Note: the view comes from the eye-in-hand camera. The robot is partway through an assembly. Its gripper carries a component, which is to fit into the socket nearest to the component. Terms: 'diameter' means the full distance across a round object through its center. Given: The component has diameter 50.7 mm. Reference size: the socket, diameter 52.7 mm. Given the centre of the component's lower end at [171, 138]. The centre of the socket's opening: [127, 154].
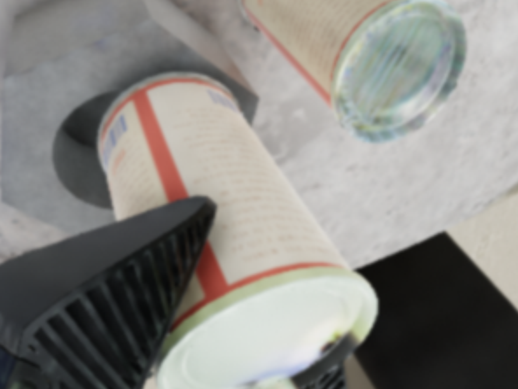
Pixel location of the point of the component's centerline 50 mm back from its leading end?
[217, 240]
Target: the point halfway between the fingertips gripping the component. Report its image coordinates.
[261, 218]
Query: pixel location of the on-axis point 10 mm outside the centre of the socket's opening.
[132, 172]
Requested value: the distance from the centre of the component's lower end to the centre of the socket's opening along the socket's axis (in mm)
4.3 mm
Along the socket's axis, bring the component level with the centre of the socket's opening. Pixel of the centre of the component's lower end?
[169, 131]
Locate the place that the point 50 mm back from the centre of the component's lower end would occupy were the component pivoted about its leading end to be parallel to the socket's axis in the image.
[214, 244]
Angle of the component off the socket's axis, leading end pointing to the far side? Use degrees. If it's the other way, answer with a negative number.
1
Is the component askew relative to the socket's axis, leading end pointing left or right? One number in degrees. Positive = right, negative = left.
-1
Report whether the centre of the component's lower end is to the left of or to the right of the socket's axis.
Right
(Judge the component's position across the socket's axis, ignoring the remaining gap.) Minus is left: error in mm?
16.3 mm
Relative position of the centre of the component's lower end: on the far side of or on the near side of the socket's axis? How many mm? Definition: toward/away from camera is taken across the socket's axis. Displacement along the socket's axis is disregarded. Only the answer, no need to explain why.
Near side, 4.4 mm
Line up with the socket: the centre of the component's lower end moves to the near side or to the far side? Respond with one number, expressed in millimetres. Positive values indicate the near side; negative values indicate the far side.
-4.4
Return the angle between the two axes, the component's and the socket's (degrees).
2 deg
